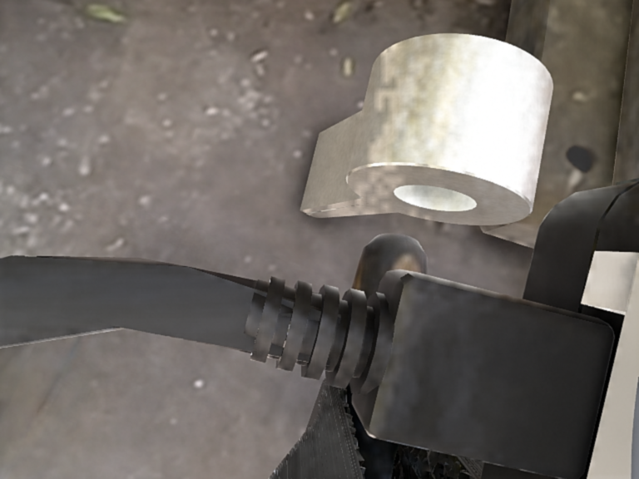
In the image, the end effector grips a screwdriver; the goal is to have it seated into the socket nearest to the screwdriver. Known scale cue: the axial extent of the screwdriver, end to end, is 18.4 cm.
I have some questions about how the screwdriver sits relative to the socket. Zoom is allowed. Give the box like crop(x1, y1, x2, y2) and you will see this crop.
crop(220, 130, 560, 470)
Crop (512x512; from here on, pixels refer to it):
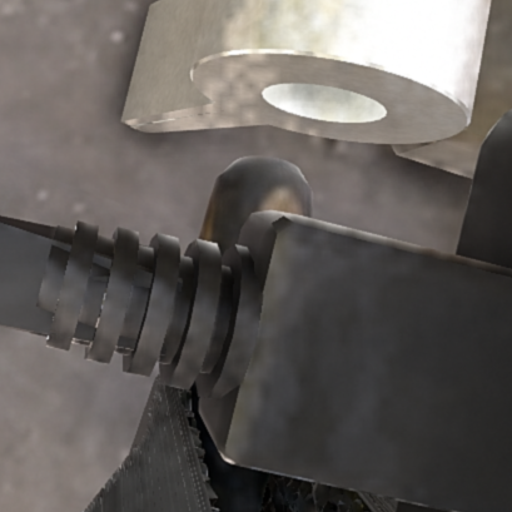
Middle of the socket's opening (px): [323, 104]
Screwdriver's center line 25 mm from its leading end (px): [249, 274]
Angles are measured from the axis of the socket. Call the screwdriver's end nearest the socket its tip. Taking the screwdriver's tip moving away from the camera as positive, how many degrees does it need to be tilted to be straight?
-14°
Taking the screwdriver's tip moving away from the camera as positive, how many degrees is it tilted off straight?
14°
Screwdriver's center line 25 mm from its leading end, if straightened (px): [243, 278]
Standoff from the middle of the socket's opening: 14.9 mm
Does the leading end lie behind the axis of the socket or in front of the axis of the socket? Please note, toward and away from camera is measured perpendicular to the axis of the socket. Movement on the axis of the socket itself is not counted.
Behind
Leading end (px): [267, 165]
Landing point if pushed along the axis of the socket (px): [281, 101]
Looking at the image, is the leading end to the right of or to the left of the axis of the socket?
Left
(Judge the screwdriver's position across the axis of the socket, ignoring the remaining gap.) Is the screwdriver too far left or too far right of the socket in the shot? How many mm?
Left, 8.9 mm
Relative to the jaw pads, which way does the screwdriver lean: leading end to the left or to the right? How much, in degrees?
0 deg
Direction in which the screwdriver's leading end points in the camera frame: [0.21, -0.90, 0.39]
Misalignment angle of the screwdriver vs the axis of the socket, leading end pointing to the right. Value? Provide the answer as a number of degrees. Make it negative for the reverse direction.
-3
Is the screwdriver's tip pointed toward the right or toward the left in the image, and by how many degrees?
Toward the left, 3°
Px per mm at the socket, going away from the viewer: 1.3
